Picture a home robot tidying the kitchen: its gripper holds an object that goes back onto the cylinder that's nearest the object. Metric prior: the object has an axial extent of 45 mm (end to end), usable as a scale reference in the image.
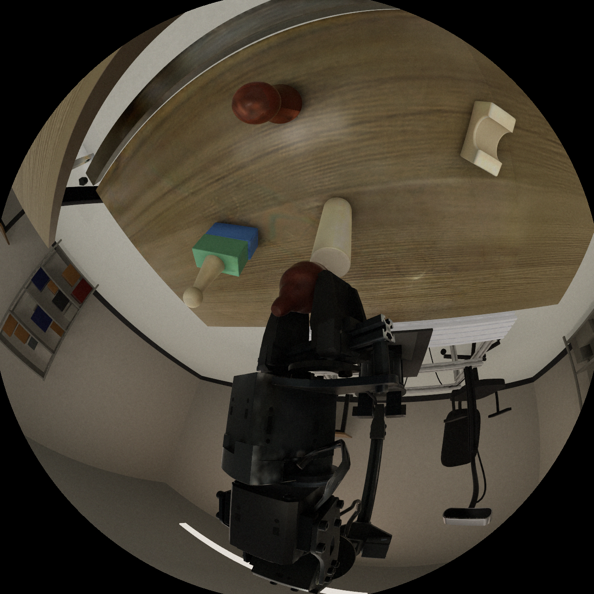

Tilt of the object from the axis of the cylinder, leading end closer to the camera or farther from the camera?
Farther

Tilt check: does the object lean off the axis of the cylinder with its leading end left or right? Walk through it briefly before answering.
Leading end at (315, 279)
30 mm back along its center line: (291, 298)
If it were straight, that would be at (307, 314)
The difference has a component of 18.6 px left
At about 1.71 px/mm, that's 18.6 / 1.71 = 10.9 mm
Its back end leans asin(10.9 / 30) = 21° that way, so its leading end points right
Answer: Right

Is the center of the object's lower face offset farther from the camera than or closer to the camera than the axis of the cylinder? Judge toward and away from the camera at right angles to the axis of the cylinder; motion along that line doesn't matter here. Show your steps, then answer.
Leading end at (315, 279), cylinder at (330, 264)
Gap along the axis ≈ 13.8 mm
Pushed straight on, it lands at (318, 266)
Its miss has a component of 3.5 px farther from the camera
Scale that way ≈ 1.04 px/mm
Offset = 3.5 / 1.04 = 3.4 mm
Answer: Farther
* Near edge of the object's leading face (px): (320, 262)
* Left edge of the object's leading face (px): (299, 273)
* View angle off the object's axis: 36°
